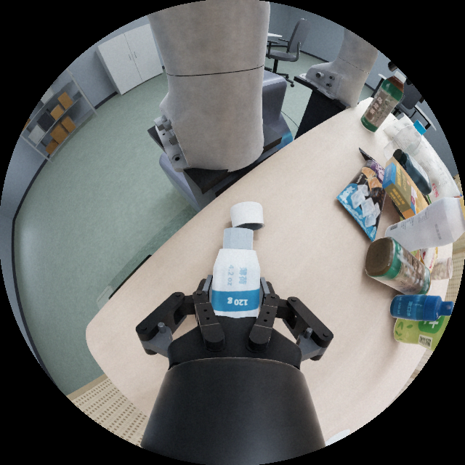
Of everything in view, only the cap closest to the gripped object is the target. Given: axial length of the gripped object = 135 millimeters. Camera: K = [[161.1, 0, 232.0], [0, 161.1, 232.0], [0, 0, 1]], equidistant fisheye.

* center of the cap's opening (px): [248, 227]
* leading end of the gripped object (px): [238, 230]
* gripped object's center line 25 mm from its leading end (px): [237, 253]
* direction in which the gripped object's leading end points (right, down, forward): [0.05, -0.98, 0.17]
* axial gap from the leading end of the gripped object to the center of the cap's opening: 5 mm
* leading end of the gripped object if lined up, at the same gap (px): [248, 231]
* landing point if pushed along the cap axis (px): [238, 226]
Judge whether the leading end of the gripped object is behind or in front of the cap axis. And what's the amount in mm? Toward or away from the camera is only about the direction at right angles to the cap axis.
Hard to tell from this view: probably between 21 mm in front and 3 mm in front. A closer look or another angle would help.
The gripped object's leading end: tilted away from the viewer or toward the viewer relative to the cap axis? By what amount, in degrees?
4 degrees toward
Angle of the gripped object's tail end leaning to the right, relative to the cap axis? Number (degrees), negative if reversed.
-8
